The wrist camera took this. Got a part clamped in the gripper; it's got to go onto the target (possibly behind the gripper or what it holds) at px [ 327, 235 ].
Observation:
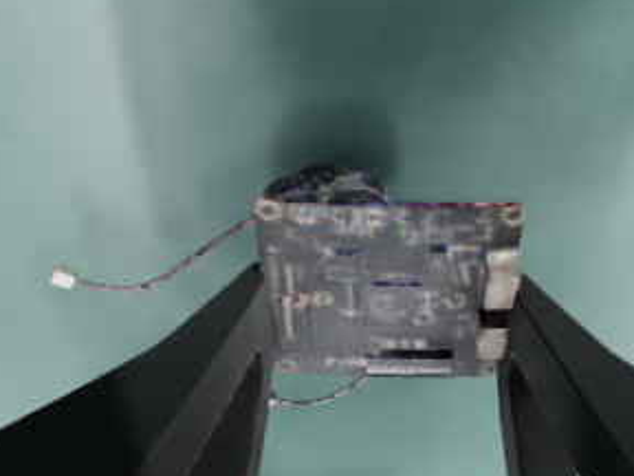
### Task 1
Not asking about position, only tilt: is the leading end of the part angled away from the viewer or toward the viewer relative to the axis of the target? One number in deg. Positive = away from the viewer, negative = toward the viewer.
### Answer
7
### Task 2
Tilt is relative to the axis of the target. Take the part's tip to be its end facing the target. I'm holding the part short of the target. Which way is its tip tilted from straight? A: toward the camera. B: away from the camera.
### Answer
B
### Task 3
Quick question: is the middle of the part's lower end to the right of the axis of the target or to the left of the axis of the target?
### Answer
right
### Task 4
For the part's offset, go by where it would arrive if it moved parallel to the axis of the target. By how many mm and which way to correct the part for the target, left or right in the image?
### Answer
8 mm left
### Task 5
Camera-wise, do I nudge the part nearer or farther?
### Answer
farther
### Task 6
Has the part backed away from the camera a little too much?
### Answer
No
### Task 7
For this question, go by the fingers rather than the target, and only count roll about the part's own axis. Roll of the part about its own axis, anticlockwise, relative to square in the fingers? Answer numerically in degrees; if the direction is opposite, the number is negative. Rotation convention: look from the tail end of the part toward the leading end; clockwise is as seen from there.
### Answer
0
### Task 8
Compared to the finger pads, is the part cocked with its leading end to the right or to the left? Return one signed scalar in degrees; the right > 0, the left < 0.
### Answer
0
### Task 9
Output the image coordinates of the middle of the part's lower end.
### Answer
(386, 293)
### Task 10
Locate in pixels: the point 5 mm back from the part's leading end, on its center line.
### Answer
(386, 316)
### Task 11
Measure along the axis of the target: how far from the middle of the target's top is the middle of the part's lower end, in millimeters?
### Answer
28 mm
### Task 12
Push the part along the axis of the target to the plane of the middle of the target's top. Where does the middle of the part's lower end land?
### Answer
(356, 179)
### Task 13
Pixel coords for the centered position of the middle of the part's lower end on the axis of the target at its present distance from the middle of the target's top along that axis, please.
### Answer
(350, 349)
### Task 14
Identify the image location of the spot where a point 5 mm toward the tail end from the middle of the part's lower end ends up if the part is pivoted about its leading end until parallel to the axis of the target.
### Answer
(393, 318)
